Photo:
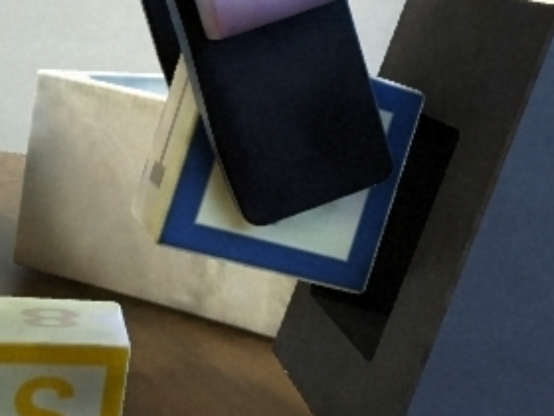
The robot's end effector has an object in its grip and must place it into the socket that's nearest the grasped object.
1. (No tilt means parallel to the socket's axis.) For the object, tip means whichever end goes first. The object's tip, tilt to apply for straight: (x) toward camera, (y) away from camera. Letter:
y
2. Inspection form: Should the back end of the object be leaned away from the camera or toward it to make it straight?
The back end should be leaned 2° toward the camera.
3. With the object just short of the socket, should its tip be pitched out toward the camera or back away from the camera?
Back away from the camera
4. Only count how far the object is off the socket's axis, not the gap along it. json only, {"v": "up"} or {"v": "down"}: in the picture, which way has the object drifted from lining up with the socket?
{"v": "up"}
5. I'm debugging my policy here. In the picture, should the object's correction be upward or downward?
Downward
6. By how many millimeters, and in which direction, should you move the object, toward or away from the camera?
2.0 mm toward the camera
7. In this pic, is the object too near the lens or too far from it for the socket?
Too far
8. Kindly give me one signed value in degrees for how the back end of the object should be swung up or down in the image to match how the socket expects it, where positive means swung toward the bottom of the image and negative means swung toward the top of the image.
-2°
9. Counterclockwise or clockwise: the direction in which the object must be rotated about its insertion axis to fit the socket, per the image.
clockwise
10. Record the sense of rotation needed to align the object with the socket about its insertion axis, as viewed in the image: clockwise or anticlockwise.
clockwise
